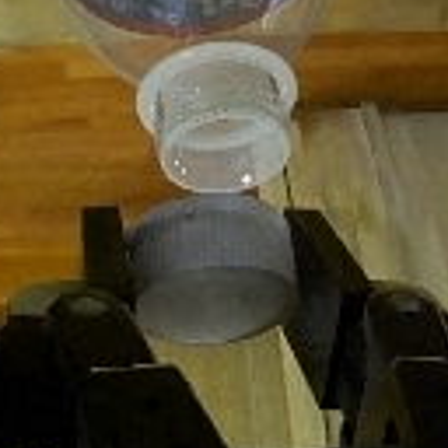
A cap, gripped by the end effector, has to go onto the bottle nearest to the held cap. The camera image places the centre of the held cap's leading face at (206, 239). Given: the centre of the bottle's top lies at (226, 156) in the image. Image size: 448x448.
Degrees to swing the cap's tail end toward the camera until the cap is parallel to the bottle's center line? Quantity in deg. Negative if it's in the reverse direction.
-1
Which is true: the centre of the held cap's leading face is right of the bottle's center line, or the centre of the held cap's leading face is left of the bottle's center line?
Left
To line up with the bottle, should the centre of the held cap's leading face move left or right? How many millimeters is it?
Right, 5.6 mm
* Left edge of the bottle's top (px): (160, 165)
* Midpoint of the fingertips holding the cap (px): (197, 254)
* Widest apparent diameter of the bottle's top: 132 px
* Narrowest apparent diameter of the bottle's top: 78 px
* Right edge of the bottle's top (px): (292, 147)
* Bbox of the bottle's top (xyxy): [160, 114, 291, 194]
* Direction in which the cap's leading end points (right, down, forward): [0.02, -0.82, 0.56]
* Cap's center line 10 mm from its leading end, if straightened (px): (211, 287)
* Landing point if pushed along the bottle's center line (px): (197, 166)
